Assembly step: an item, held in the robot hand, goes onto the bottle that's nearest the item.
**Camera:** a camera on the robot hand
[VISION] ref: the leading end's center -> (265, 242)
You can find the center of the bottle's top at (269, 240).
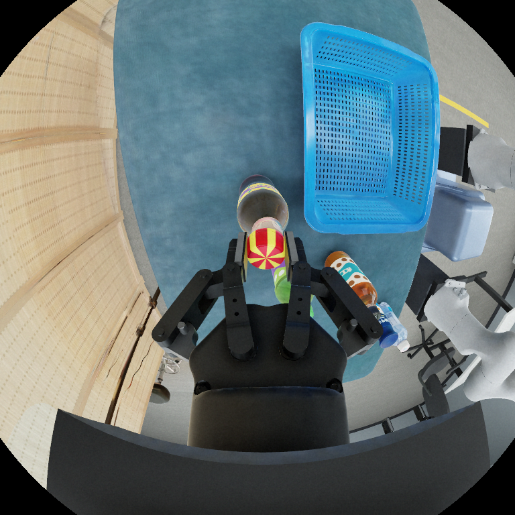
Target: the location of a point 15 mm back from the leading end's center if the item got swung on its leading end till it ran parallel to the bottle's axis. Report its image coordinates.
(267, 250)
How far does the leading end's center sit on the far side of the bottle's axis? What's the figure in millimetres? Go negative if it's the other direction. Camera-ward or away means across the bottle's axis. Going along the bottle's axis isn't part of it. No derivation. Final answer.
-3
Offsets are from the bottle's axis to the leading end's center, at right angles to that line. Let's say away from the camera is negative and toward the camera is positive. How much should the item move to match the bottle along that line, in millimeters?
-3 mm
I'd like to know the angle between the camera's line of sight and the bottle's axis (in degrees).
25°
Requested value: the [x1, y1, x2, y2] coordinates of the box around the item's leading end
[247, 227, 284, 255]
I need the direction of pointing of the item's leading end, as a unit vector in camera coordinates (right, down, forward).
[0.01, -0.73, 0.69]
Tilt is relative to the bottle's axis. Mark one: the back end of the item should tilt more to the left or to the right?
right
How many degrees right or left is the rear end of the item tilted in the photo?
7° left.
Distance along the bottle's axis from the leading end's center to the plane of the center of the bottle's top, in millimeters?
9 mm
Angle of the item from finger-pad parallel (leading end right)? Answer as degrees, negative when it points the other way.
0
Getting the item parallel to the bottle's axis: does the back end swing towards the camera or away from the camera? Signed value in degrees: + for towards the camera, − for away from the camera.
17
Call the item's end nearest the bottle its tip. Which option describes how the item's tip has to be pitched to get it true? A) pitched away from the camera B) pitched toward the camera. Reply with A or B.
A
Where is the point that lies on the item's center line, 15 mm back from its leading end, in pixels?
(266, 255)
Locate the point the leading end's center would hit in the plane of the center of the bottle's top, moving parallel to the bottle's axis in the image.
(264, 238)
